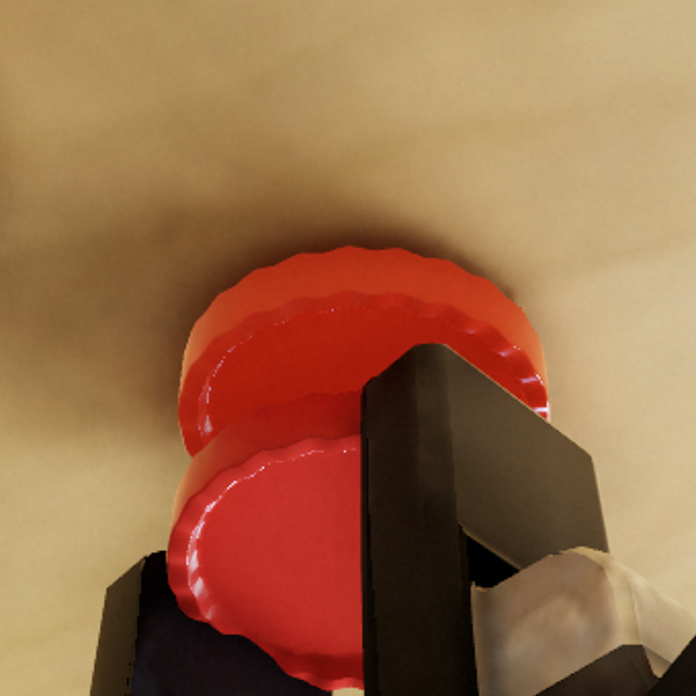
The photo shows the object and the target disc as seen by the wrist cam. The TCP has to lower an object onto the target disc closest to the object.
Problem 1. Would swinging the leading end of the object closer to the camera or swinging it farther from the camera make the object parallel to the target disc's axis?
Closer
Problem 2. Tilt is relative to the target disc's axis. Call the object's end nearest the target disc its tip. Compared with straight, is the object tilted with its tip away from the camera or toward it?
It's tilted with its tip away from the camera.
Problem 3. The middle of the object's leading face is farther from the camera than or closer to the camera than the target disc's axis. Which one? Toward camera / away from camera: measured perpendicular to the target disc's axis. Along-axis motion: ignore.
Farther
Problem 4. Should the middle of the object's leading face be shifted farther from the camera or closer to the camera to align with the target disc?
Closer
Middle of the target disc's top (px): (364, 428)
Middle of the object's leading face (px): (356, 523)
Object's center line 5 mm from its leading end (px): (355, 566)
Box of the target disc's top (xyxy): [176, 294, 550, 540]
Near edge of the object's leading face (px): (358, 386)
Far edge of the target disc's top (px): (362, 541)
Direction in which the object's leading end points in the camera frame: [-0.01, -0.65, 0.76]
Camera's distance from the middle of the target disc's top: 13.6 cm
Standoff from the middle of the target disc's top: 4.1 mm
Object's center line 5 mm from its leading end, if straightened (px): (355, 570)
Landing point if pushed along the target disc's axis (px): (357, 486)
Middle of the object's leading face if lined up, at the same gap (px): (363, 465)
